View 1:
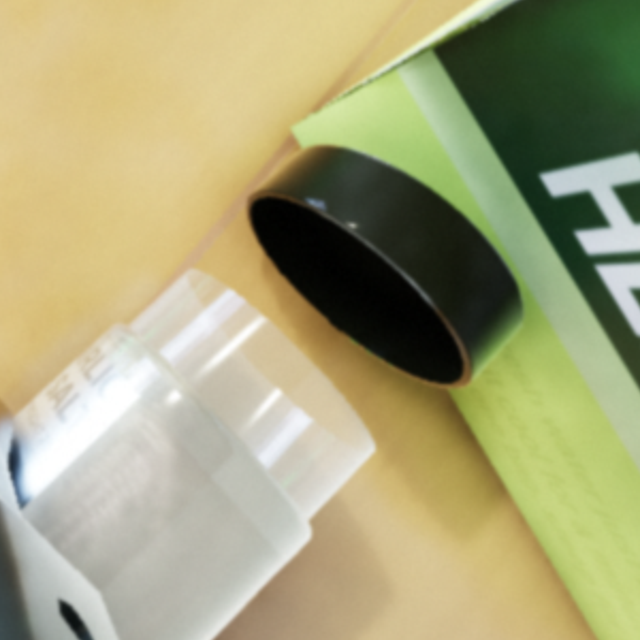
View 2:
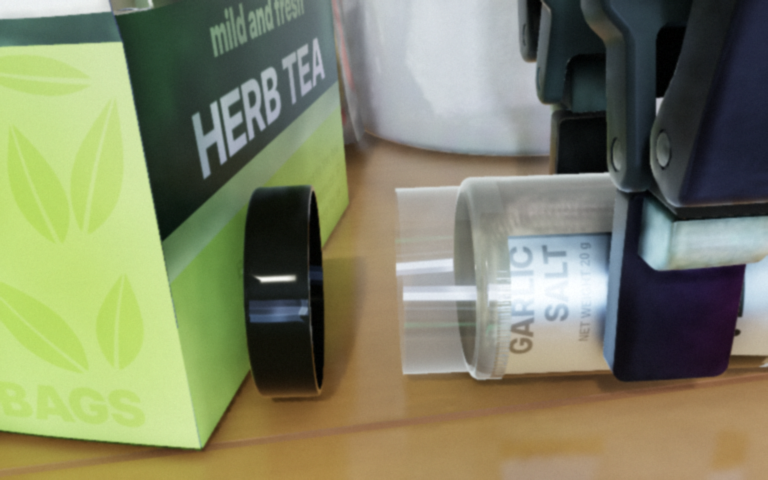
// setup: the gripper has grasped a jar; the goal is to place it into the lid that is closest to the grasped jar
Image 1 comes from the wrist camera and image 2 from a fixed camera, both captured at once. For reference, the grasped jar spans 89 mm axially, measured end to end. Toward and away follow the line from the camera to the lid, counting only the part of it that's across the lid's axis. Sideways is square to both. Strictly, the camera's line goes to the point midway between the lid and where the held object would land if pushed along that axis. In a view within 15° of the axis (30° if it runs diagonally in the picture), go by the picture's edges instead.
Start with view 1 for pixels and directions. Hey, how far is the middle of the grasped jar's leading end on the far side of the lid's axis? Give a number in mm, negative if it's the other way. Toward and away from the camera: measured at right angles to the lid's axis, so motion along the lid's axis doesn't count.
-2.1
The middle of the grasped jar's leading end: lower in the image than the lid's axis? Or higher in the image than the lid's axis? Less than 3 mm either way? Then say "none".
none
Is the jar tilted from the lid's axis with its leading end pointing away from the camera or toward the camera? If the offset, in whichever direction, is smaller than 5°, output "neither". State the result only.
neither
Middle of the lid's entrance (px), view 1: (343, 288)
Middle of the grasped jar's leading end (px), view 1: (271, 357)
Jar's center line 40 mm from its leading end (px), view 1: (92, 533)
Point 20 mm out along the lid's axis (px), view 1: (262, 370)
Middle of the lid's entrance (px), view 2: (317, 289)
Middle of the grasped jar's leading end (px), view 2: (399, 280)
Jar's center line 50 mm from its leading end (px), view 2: (630, 271)
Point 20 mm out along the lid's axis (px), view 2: (409, 285)
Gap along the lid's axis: 17.7 mm
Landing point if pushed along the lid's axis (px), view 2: (316, 283)
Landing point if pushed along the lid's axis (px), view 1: (345, 284)
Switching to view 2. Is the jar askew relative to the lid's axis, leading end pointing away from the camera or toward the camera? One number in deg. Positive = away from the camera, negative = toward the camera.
1
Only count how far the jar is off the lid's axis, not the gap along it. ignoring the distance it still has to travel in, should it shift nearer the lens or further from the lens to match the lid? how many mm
further from the lens, 1.8 mm
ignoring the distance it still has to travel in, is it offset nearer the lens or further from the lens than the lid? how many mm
nearer the lens, 1.8 mm
